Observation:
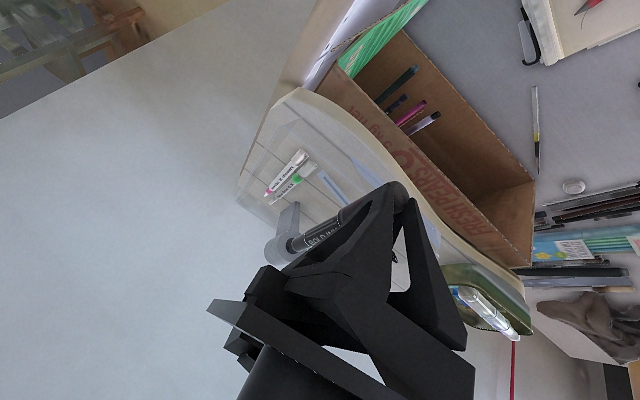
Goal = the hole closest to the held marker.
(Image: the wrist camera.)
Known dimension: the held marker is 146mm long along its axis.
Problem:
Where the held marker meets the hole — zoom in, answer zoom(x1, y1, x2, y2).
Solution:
zoom(240, 190, 340, 290)
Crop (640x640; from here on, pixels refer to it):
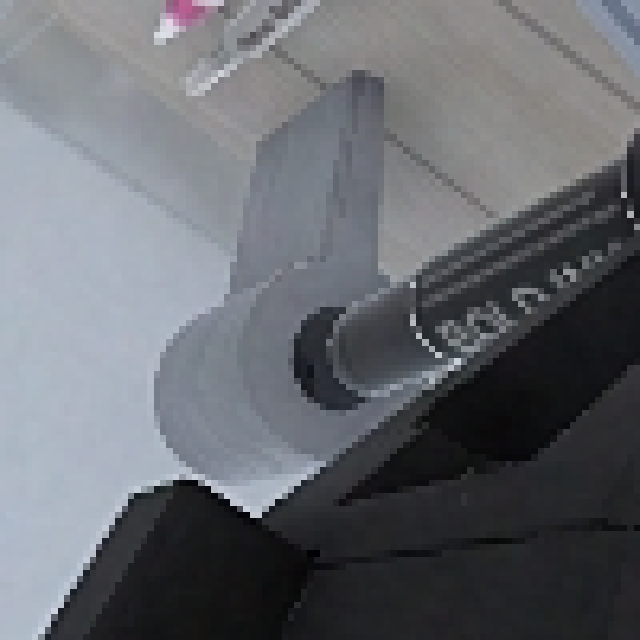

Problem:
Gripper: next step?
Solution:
Swing the held marker's rear end 3° down in the image and 4° closer to the camera, pivoting on its leading end. Shift the held marker 0.31 cm farther from the camera. Then push it straight in.

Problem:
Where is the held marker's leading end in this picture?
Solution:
[359, 353]

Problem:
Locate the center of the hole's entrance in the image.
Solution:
[338, 358]

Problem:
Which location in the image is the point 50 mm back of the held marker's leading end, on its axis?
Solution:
[511, 277]

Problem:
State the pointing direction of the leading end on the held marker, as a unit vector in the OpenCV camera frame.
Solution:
[-0.51, 0.36, 0.79]

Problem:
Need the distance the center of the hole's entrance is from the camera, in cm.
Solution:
28.3 cm

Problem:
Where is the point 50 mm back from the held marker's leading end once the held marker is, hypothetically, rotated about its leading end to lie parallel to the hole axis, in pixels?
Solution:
[498, 303]

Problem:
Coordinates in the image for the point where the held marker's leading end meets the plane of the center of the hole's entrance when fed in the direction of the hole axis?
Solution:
[323, 366]
